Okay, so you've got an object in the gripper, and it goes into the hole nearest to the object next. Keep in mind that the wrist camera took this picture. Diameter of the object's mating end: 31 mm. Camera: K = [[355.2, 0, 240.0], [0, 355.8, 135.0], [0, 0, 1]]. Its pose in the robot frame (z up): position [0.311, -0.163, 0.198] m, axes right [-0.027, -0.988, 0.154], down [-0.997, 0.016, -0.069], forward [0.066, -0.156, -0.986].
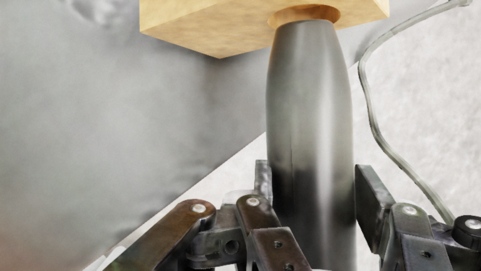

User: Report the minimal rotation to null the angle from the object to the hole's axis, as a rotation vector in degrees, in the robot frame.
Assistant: [0, 9, -4]

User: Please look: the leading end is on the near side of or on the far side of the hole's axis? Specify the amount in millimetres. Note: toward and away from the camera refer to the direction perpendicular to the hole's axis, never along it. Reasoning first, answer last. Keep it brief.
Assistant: Leading end at x=303, y=24, hole at x=303, y=19
Gap along the axis ≈ 2.5 mm
Pushed straight in, it lands at x=303, y=19
Its miss has a component of 0.6 px to the near side
Scale that way ≈ 0.86 px/mm
Offset = 0.6 / 0.86 = 0.7 mm
Answer: near side, 0.7 mm

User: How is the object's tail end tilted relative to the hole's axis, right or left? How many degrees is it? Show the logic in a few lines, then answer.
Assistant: Leading end at x=303, y=24
50 mm back along its center line: x=308, y=137
If it were straight, that would be at x=308, y=137
The difference has a component of 0.5 px right
At about 2.29 px/mm, that's 0.5 / 2.29 = 0.2 mm
Its tail end leans asin(0.2 / 50) = 0° that way
Answer: 0 degrees

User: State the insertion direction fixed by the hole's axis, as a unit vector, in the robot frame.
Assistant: [1.00, 0.00, 0.00]

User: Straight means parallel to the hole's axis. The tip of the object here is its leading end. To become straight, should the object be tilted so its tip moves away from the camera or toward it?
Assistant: It should be tilted so its tip moves away from the camera.
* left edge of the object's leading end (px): x=275, y=27
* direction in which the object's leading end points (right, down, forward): [-0.06, -0.99, -0.10]
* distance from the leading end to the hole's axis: 0.7 mm
